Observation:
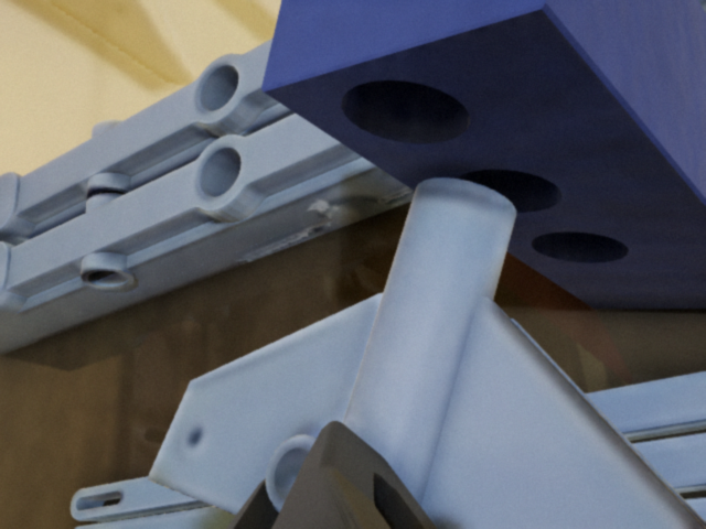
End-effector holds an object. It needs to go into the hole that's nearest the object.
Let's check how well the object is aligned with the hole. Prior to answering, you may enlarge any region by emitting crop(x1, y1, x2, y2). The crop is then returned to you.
crop(260, 89, 700, 529)
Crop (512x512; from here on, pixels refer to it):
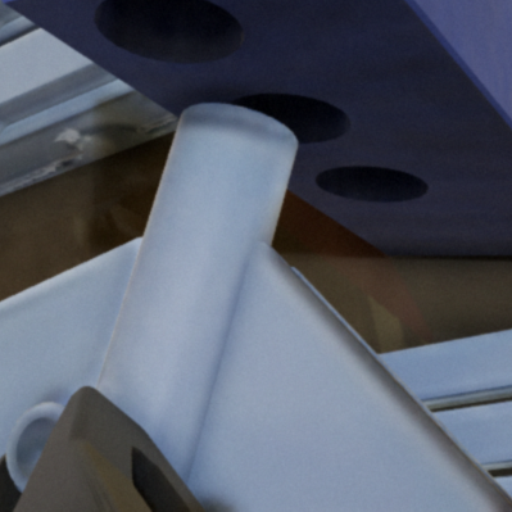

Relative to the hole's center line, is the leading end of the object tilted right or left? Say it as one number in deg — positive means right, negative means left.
7

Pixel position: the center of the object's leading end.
[239, 129]

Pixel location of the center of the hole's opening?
[285, 119]

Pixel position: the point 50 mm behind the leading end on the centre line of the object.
[165, 383]

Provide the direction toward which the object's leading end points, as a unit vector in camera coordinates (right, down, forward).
[0.30, -0.92, 0.25]

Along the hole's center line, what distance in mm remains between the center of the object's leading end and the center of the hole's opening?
3.3 mm

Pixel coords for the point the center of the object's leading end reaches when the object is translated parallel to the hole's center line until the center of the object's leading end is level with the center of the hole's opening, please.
[241, 113]

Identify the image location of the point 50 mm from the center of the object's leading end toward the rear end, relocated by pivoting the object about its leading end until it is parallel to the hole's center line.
[201, 392]

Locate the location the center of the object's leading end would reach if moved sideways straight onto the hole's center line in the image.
[283, 135]

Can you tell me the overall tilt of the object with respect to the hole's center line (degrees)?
7°
